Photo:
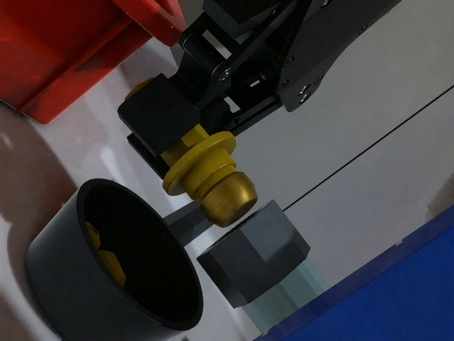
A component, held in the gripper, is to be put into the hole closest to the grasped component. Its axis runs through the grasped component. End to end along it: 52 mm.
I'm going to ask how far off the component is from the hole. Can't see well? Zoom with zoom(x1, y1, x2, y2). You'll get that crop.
zoom(150, 90, 340, 280)
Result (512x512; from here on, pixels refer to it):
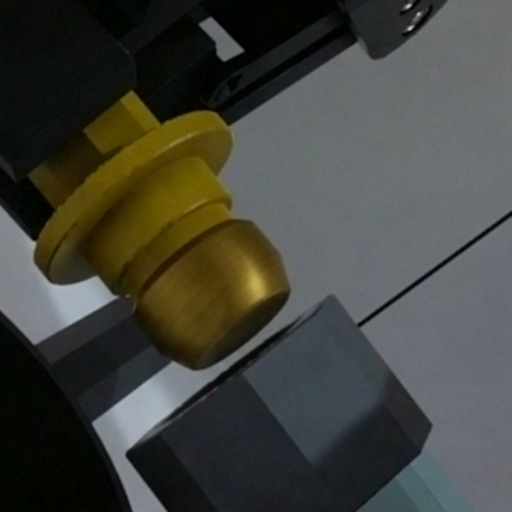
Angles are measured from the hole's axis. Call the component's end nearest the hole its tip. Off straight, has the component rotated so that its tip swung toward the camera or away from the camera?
Toward the camera
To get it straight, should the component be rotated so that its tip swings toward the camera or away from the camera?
Away from the camera
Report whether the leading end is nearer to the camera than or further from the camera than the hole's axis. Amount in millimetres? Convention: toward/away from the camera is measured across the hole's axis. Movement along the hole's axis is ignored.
Unclear from this view: somewhere between 18.0 mm nearer and 3.0 mm nearer. A closer look or another angle would help.
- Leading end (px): [242, 331]
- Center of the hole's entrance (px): [228, 372]
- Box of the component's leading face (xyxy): [188, 285, 296, 376]
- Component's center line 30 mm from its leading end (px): [86, 140]
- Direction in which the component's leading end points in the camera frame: [0.62, 0.74, -0.26]
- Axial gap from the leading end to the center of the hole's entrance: 3.1 mm
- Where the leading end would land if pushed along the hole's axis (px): [259, 352]
